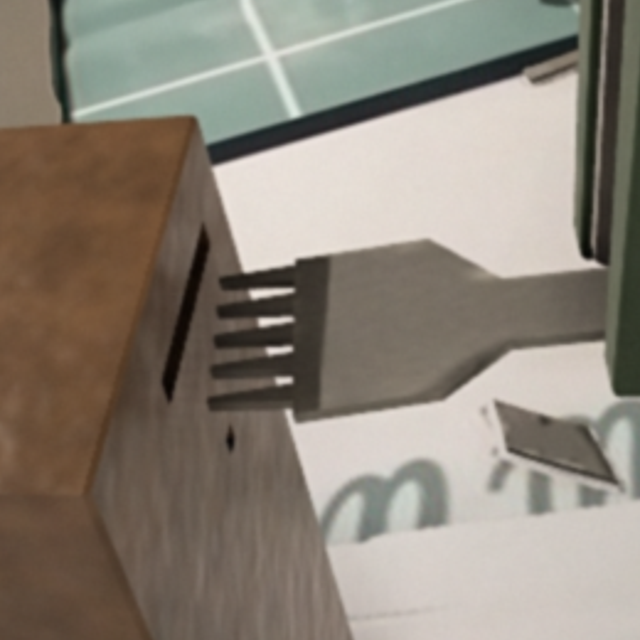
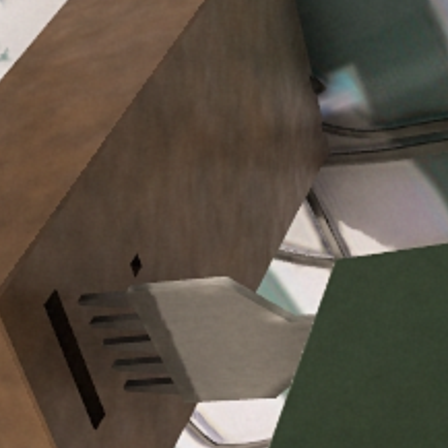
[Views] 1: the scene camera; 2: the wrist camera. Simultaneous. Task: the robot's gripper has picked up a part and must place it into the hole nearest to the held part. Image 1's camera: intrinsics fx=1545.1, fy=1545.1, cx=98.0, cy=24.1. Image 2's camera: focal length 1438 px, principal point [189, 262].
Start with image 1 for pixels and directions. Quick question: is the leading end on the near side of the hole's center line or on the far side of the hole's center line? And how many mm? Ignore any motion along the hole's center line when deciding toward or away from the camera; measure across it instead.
Far side, 2.5 mm
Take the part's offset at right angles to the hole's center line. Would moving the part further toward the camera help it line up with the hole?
Yes
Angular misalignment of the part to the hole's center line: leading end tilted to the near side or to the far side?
Near side
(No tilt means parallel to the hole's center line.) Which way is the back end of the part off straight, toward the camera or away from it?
Away from the camera, by 6°.
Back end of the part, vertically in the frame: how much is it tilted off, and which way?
5°, up
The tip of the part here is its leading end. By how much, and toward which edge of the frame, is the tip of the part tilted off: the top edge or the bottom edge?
5° toward the bottom edge
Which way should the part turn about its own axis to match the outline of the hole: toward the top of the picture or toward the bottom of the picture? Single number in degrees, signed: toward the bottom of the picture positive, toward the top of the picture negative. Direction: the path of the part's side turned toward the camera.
-3
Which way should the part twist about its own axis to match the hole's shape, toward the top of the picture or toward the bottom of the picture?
Up
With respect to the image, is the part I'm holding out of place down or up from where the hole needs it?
down
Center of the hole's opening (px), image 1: [187, 308]
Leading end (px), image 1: [211, 342]
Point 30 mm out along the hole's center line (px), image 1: [513, 300]
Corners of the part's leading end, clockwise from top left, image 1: [212, 277], [215, 286], [209, 412], [206, 404]
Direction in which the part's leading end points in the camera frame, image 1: [-0.96, 0.15, 0.23]
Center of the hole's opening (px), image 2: [75, 362]
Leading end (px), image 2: [101, 344]
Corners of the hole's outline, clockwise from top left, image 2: [55, 287], [105, 414], [95, 432], [43, 305]
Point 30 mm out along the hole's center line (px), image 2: [305, 384]
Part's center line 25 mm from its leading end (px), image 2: [282, 337]
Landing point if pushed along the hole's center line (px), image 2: [90, 343]
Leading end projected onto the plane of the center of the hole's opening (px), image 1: [196, 342]
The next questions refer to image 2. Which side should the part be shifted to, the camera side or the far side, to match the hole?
The camera side, 3.2 mm.
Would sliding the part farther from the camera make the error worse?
Yes
